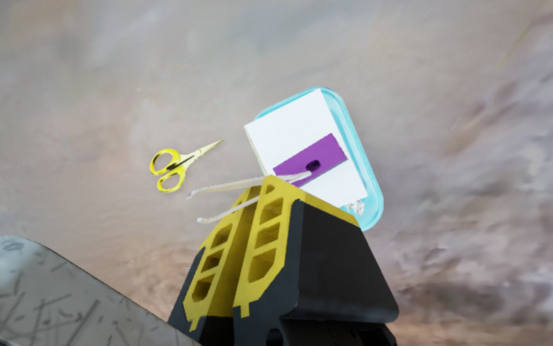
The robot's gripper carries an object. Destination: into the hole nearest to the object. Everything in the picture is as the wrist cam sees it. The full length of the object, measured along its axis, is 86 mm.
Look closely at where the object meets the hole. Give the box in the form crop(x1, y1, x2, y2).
crop(260, 130, 360, 230)
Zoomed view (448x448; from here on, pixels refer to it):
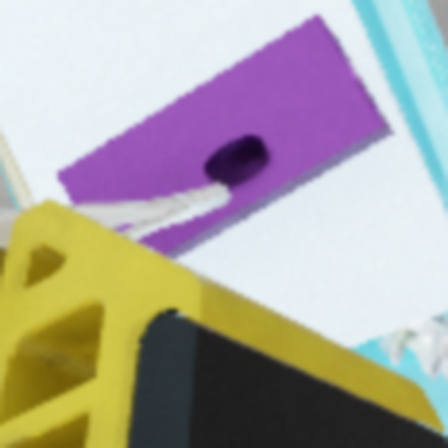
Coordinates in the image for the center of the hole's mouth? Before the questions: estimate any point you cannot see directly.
(236,162)
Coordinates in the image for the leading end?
(218,196)
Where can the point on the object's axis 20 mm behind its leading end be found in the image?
(139,220)
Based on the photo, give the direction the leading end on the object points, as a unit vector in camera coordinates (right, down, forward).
[0.54, -0.14, 0.83]
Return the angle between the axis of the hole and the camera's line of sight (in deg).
8
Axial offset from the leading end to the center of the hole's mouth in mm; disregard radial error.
Hard to tell when looking along the axis: about 20 to 41 mm. A look from the side would help.
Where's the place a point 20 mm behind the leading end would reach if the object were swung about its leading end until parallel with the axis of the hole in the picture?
(191,199)
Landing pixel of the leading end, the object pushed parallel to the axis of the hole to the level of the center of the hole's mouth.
(246,193)
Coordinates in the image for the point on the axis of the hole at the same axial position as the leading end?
(207,160)
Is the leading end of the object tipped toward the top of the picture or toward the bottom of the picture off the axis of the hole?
up
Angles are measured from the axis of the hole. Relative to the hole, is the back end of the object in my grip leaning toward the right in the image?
No
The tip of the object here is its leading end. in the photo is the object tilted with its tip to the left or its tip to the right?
right
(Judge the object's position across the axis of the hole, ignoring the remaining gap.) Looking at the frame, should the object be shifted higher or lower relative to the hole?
Higher
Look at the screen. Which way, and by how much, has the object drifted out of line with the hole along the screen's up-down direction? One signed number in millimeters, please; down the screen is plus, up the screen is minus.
+4.6 mm
